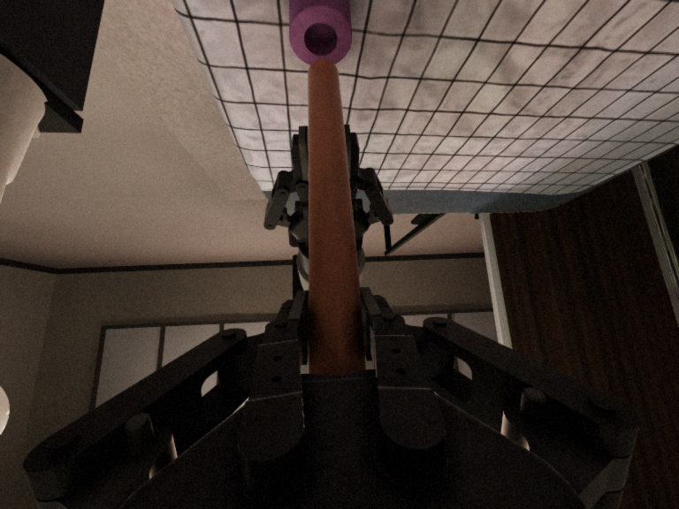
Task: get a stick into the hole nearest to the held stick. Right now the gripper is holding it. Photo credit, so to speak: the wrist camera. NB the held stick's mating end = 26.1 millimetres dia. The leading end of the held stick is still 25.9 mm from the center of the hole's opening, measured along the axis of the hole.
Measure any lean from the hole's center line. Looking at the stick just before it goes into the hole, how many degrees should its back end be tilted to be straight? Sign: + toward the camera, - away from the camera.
-15°
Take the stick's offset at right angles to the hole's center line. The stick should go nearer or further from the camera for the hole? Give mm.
Nearer, 9 mm.
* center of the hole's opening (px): (320, 40)
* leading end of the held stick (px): (323, 74)
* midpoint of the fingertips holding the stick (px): (334, 310)
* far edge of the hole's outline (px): (321, 55)
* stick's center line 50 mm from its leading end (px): (324, 112)
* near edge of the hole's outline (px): (320, 22)
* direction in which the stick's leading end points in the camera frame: [-0.05, -0.88, 0.48]
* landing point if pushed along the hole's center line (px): (322, 49)
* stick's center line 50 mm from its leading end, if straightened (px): (325, 125)
